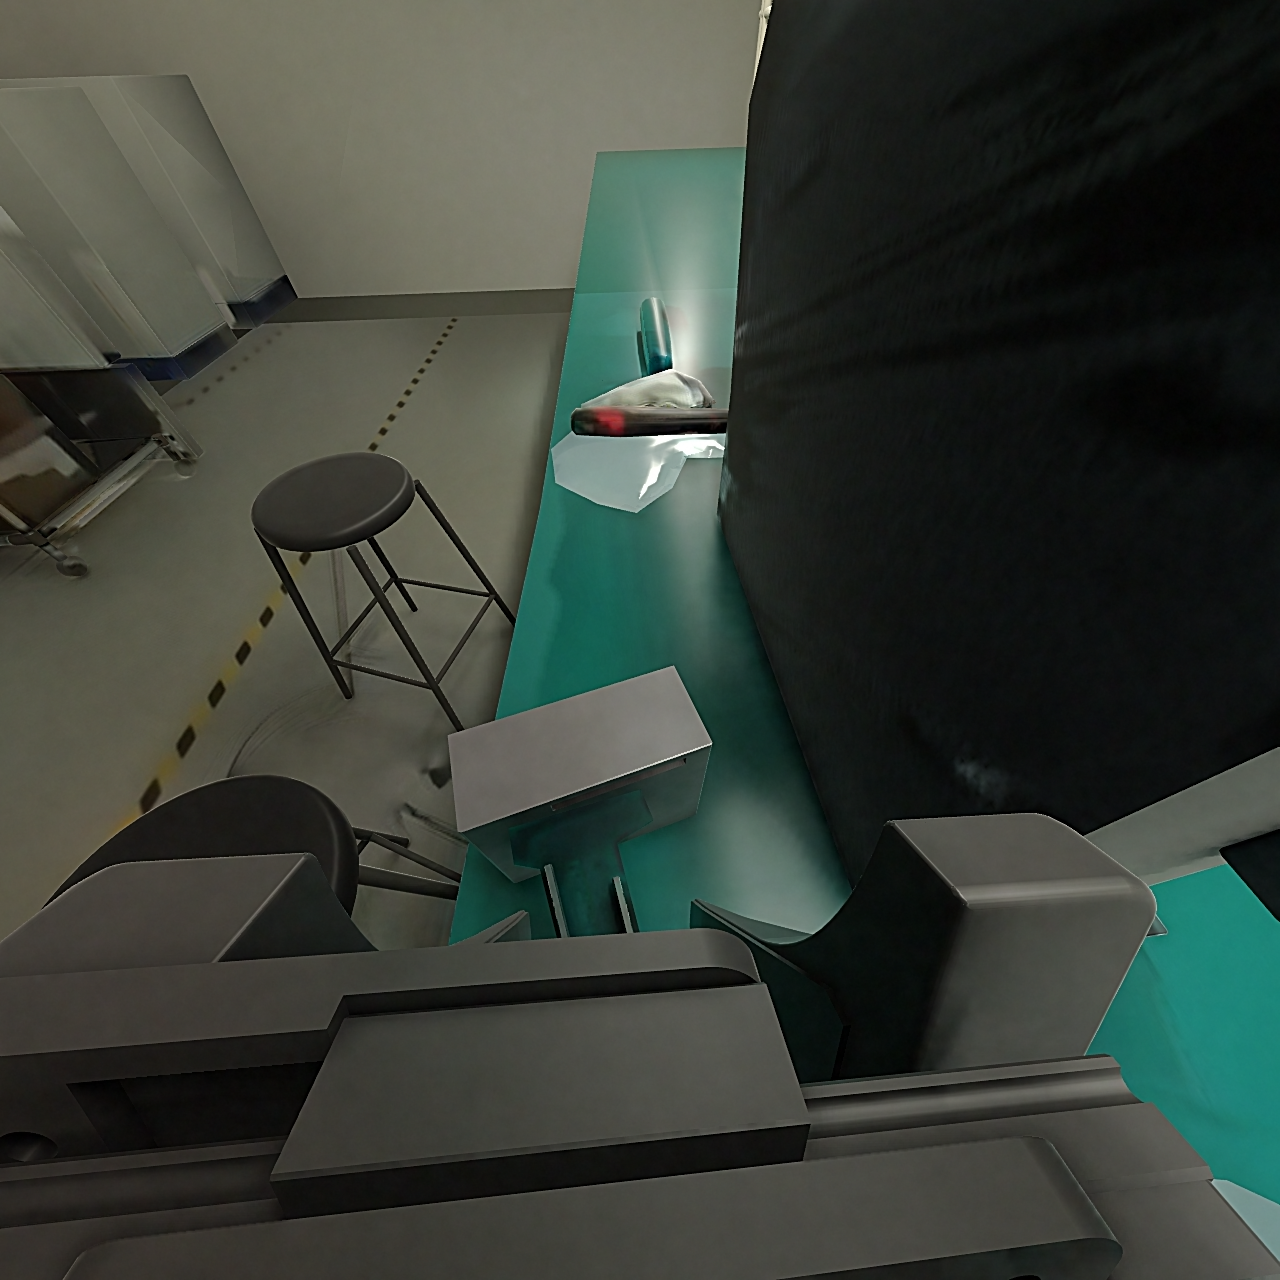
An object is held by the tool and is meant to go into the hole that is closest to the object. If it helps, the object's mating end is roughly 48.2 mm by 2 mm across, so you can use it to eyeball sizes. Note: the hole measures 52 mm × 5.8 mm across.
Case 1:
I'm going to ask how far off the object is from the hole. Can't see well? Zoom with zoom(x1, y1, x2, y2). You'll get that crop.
zoom(390, 630, 770, 1010)
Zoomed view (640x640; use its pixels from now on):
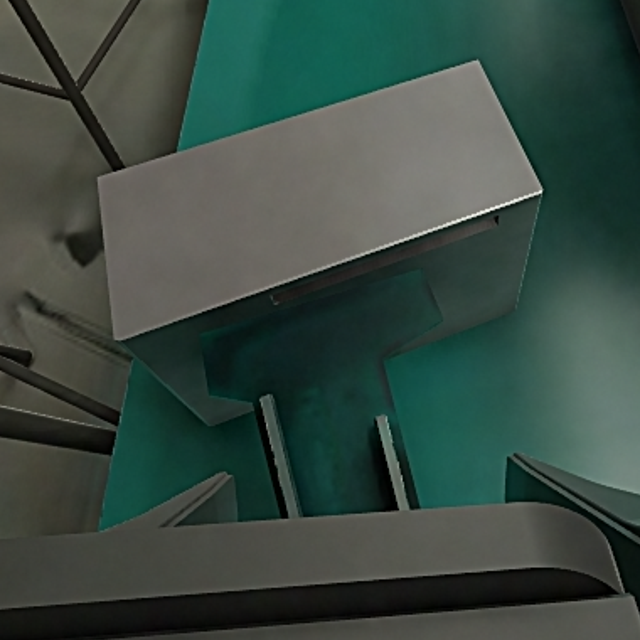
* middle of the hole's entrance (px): (388, 259)
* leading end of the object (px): (313, 298)
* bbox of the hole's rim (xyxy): [269, 215, 498, 305]
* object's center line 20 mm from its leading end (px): (339, 398)
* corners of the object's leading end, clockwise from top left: (199, 334), (420, 262), (419, 265), (200, 336)
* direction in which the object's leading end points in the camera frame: [-0.32, -0.79, 0.52]
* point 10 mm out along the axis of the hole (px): (403, 302)
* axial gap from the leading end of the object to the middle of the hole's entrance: 3 mm
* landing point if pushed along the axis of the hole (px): (309, 283)

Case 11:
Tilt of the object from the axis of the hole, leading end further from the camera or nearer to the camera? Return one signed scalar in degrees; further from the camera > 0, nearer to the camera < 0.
-5

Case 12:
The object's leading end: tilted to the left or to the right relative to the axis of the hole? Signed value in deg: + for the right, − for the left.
1

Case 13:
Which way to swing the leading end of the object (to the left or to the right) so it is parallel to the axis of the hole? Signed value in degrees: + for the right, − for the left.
-1

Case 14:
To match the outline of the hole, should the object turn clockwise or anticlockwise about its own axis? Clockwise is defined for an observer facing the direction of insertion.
anticlockwise

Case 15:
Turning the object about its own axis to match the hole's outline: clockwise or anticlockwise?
anticlockwise
